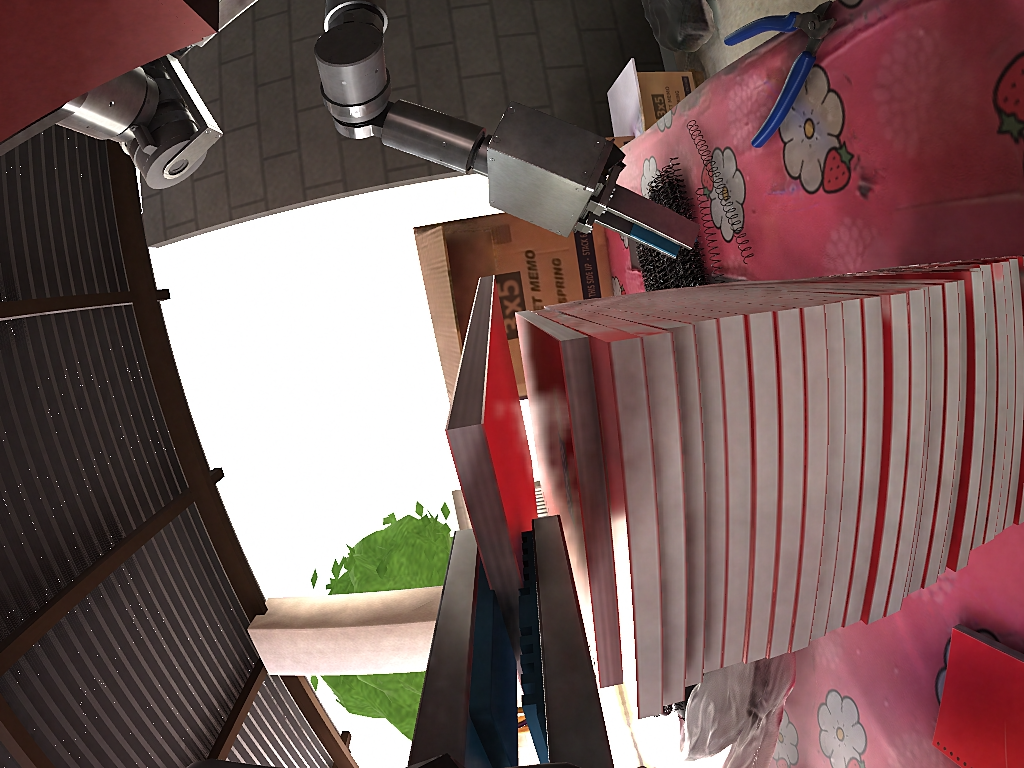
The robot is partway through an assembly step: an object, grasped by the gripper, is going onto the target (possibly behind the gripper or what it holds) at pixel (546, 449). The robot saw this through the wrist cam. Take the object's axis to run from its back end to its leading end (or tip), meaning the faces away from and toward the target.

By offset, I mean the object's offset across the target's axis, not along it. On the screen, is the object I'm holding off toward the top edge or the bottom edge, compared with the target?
top
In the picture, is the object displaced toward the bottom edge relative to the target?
No
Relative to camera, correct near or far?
Far
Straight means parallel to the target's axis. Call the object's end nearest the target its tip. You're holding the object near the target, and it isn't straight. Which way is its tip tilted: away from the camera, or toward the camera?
toward
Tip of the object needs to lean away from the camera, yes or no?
Yes
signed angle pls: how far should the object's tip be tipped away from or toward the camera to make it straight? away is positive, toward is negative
+5°
